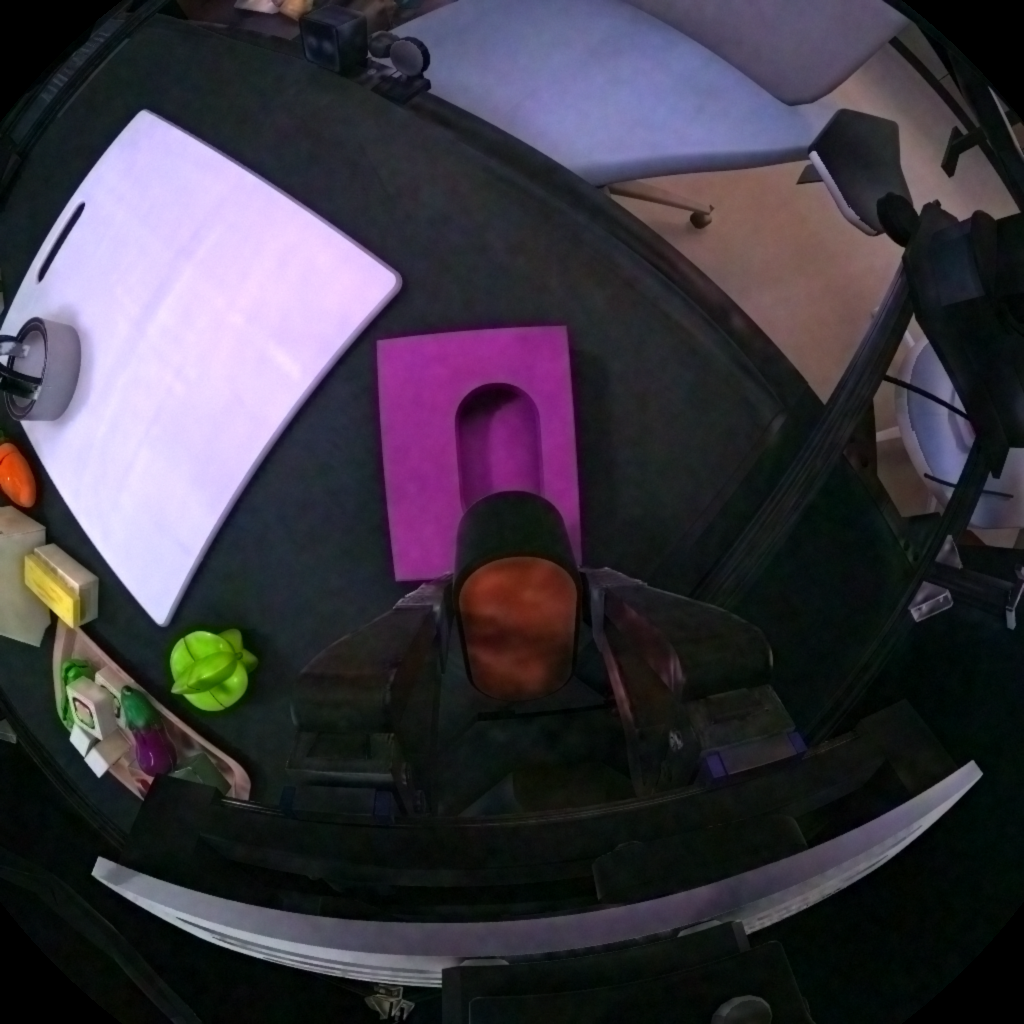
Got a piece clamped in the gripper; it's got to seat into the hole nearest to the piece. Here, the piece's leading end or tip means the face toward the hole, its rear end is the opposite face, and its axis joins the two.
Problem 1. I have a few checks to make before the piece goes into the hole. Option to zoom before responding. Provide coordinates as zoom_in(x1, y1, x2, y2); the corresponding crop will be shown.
zoom_in(290, 230, 810, 750)
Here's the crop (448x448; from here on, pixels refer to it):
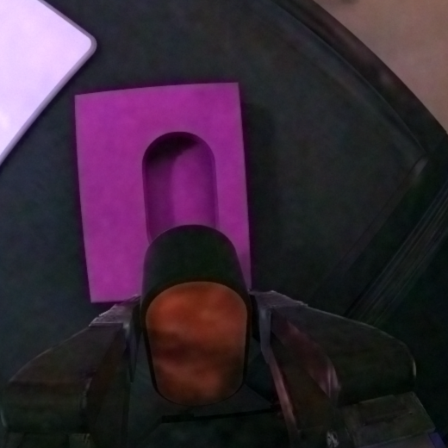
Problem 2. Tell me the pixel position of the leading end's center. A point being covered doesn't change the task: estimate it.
(192, 294)
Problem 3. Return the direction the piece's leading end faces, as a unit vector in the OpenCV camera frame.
[-0.06, -0.52, 0.85]
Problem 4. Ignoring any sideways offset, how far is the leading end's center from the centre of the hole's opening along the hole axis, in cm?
Can't tell exactly when looking along the axis: probably 3.5 to 5.6 cm. A look from the side would settle it.
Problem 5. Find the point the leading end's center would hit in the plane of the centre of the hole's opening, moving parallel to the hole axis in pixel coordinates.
(189, 273)
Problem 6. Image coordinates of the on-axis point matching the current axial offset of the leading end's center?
(182, 199)
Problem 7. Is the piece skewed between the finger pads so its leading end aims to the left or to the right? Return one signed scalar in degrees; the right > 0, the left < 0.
0
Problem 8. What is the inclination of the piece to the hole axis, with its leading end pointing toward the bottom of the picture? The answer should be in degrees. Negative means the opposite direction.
-24
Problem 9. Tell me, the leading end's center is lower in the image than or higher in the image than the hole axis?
lower
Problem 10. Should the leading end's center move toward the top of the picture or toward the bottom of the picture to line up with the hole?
up
